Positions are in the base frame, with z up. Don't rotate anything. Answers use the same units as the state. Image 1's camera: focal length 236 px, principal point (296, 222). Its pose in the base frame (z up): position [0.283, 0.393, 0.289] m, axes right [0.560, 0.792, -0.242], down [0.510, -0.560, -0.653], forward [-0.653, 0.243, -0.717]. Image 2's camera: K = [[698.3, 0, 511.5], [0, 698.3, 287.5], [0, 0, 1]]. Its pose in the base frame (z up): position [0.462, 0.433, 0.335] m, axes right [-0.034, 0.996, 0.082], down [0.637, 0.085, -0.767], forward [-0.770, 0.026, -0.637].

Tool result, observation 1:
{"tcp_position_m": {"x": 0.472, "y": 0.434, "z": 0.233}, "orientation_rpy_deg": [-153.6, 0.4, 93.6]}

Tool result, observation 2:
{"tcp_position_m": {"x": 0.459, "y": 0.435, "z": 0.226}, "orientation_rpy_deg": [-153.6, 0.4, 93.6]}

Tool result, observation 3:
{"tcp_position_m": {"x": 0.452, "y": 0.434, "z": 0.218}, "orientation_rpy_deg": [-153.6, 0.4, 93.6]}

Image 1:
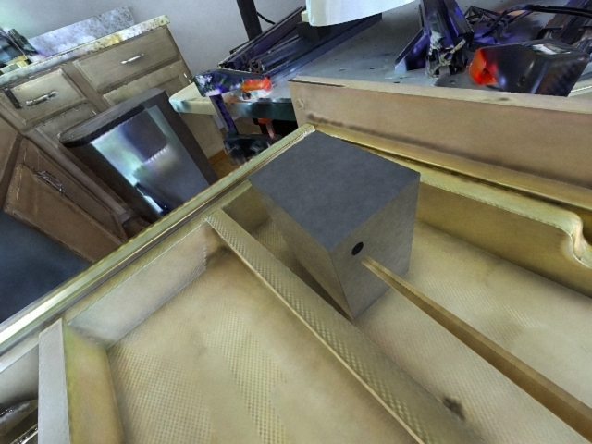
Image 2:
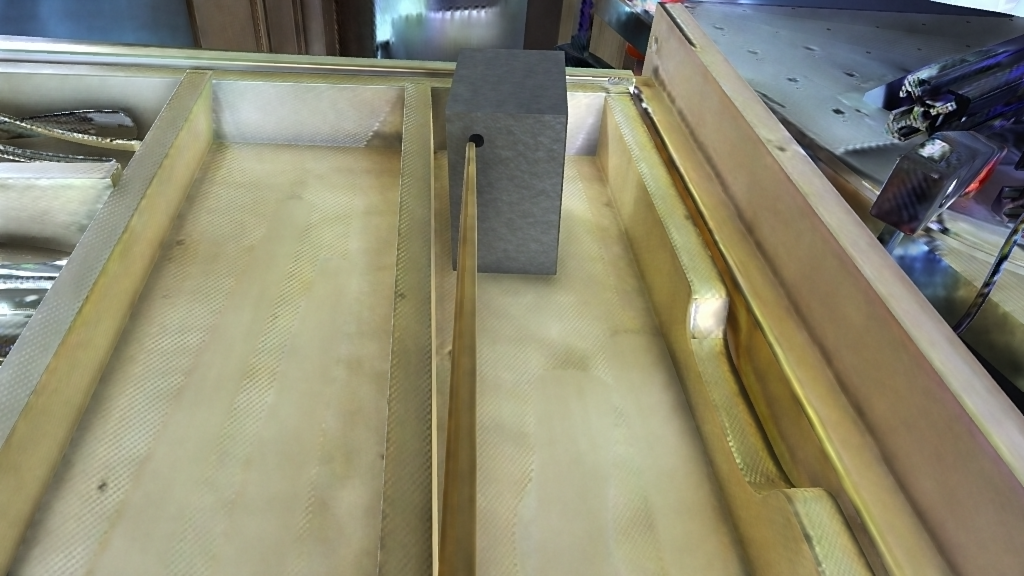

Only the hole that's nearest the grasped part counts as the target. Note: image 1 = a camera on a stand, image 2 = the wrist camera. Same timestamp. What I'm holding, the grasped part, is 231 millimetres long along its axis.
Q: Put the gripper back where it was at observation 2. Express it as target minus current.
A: {"x": 0.007, "y": 0.001, "z": 0.008}
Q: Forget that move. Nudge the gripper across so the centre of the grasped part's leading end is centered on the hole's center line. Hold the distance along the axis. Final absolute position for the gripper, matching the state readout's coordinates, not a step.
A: {"x": 0.452, "y": 0.436, "z": 0.218}
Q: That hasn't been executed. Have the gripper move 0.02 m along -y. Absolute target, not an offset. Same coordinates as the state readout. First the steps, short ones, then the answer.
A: Now at {"x": 0.452, "y": 0.434, "z": 0.218}
Move by {"x": 0.000, "y": -0.020, "z": 0.000}
x: 0.452 + 0.000 = 0.452
y: 0.434 - 0.020 = 0.414
z: 0.218 + 0.000 = 0.218
Answer: {"x": 0.452, "y": 0.414, "z": 0.218}
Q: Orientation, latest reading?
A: [-153.6, 0.4, 93.6]
